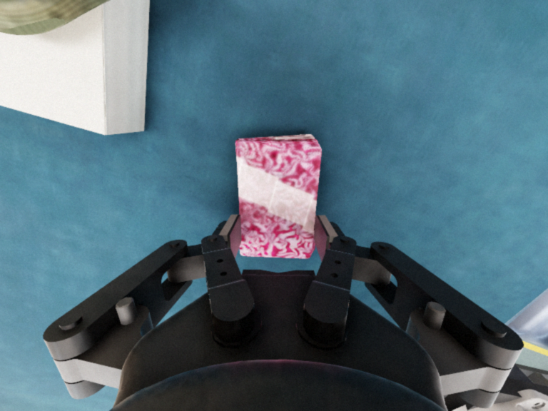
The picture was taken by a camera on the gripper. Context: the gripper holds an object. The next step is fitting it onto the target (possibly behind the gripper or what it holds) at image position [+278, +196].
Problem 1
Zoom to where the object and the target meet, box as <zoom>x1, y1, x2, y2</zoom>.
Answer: <zoom>160, 70, 380, 290</zoom>
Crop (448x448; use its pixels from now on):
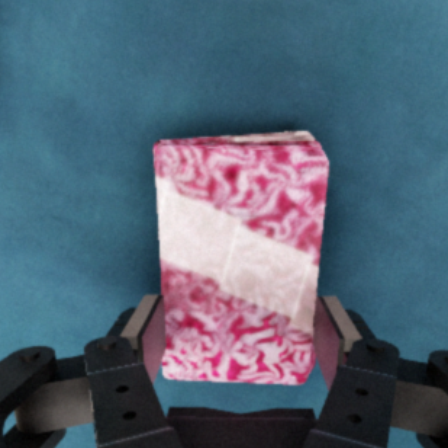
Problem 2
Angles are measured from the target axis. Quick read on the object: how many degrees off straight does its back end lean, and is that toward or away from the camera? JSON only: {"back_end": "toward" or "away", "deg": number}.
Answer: {"back_end": "toward", "deg": 6.8}
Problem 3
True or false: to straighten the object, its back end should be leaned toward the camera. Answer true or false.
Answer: false
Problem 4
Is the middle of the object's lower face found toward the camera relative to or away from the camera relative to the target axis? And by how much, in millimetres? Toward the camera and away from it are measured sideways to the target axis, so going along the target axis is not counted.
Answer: Away, 0.4 mm
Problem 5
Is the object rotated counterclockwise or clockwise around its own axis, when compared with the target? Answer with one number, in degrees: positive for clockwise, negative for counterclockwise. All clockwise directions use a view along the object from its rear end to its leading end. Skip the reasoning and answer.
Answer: 0.2
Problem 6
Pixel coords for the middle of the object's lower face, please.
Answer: (240, 266)
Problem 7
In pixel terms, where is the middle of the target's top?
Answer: (240, 258)
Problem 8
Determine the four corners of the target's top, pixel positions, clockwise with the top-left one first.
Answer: (154, 143), (320, 138), (310, 350), (175, 353)
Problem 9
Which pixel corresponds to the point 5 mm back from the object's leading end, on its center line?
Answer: (240, 270)
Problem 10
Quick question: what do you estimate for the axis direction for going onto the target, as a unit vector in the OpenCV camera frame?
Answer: [0.00, -0.40, 0.92]
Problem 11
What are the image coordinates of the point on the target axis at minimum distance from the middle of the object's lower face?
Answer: (240, 265)
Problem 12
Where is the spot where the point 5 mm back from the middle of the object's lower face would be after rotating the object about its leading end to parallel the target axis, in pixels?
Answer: (240, 271)
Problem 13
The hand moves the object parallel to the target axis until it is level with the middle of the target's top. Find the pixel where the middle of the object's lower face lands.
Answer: (239, 259)
